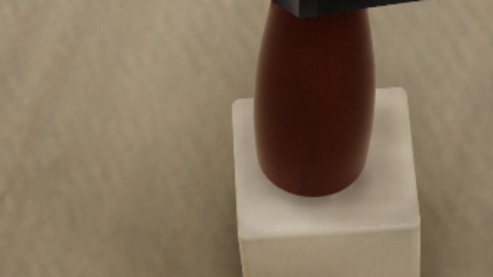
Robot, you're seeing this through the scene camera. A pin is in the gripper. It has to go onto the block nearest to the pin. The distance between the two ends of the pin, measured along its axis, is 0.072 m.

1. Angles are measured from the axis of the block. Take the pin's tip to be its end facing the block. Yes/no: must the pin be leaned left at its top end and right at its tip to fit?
yes
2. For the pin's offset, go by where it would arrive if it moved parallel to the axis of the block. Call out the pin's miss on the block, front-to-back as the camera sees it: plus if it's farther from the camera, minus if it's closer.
-0.8 mm
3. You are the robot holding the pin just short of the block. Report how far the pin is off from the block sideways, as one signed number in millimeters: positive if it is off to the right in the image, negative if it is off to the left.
-1.9 mm
